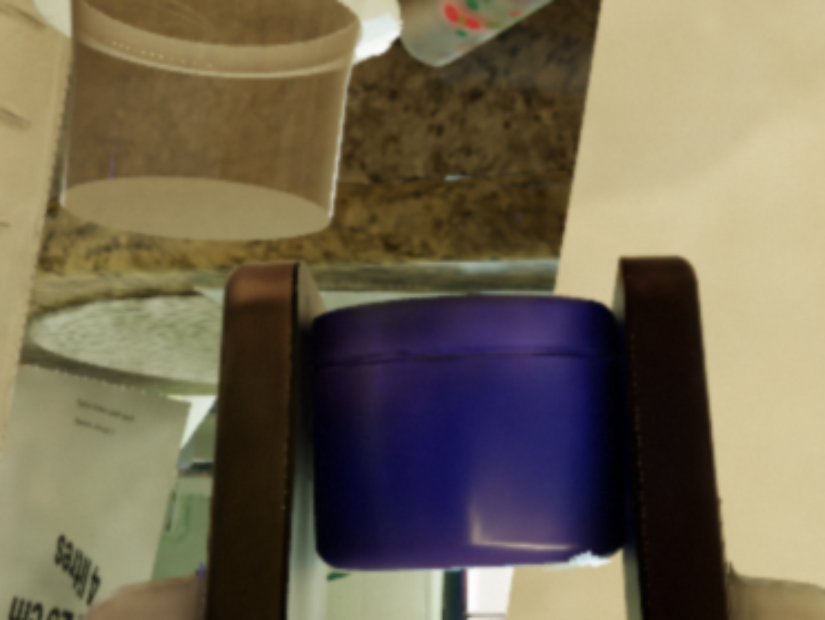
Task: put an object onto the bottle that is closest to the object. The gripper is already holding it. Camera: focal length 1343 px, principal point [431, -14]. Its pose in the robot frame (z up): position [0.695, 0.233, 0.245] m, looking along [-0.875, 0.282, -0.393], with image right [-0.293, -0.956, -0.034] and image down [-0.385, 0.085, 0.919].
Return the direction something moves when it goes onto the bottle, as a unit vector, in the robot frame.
[0.00, 0.00, -1.00]

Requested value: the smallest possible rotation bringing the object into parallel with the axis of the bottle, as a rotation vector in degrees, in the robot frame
[-3, 3, 0]

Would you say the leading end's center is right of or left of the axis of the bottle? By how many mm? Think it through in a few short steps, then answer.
Leading end at [460, 316], bottle at [196, 212]
Gap along the axis ≈ 5.1 mm
Pushed straight on, it lands at [462, 263]
Its miss has a component of 267.6 px right
Scale that way ≈ 10.95 px/mm
Offset = 267.6 / 10.95 = 24.4 mm
Answer: right, 24.4 mm

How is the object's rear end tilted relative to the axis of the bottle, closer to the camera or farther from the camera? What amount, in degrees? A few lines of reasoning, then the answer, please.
If it were straight, the object would be seen about 81° from end-on
It's seen about 82° from end-on
Its rear end leans 82 - 81 = 1° farther from the camera, so its leading end points closer to the camera
Answer: farther, 1°

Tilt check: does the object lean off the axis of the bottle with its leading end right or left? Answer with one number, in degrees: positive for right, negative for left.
-4

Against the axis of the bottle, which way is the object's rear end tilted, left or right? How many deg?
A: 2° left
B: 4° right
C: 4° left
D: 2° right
B

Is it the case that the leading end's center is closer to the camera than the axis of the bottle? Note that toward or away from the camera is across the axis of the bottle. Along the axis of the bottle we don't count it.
no

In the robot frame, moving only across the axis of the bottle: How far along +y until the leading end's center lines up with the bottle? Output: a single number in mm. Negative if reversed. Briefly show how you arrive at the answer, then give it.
Move right ≈ -24.4 mm, along [-0.37, -0.93, 0.00]
Move farther from the camera ≈ -15.7 mm, along [-0.93, 0.37, 0.00]
y: -24.4 × -0.93 + -15.7 × 0.37 = 16.9 mm
Answer: 16.9

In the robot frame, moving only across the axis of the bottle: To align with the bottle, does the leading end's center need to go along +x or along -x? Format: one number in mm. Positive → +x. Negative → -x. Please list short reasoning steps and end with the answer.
Move right ≈ -24.4 mm, along [-0.37, -0.93, 0.00]
Move farther from the camera ≈ -15.7 mm, along [-0.93, 0.37, 0.00]
x: -24.4 × -0.37 + -15.7 × -0.93 = 23.6 mm
Answer: 23.6

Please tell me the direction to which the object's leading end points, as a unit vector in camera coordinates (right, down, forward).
[-0.04, -0.93, 0.36]
